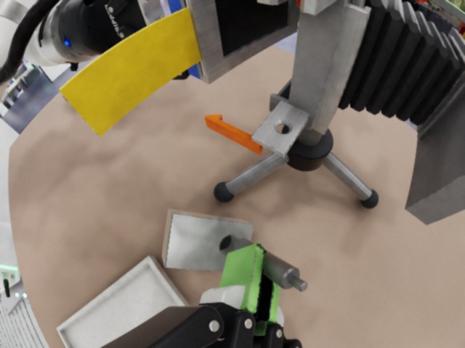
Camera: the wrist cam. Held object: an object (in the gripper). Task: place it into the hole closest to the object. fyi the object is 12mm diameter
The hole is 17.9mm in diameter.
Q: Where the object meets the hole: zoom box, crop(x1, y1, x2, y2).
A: crop(190, 200, 290, 300)
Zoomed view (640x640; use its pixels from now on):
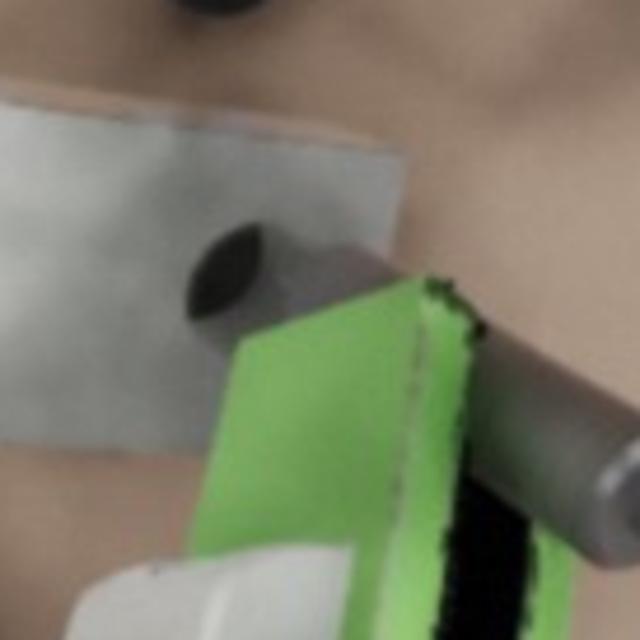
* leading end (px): x=296, y=265
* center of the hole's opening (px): x=261, y=297
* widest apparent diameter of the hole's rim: 157 px
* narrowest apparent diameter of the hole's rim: 139 px
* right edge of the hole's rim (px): x=333, y=288
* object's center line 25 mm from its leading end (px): x=412, y=348
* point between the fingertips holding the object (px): x=410, y=379
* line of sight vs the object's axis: 32.8°
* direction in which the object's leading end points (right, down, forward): [-0.42, -0.04, 0.91]
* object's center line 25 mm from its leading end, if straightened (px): x=406, y=328
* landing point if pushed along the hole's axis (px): x=278, y=254
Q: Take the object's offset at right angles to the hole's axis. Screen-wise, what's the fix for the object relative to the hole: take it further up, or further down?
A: Take it further down on the screen.
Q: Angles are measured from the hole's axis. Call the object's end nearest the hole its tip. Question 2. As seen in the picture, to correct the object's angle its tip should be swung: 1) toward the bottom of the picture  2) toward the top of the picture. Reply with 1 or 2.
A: 1
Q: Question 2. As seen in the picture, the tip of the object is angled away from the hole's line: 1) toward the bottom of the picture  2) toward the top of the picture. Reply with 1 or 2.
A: 2
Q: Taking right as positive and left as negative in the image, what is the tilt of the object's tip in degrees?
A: -1.8°
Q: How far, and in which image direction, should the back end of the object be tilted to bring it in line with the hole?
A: 1.8° to the left
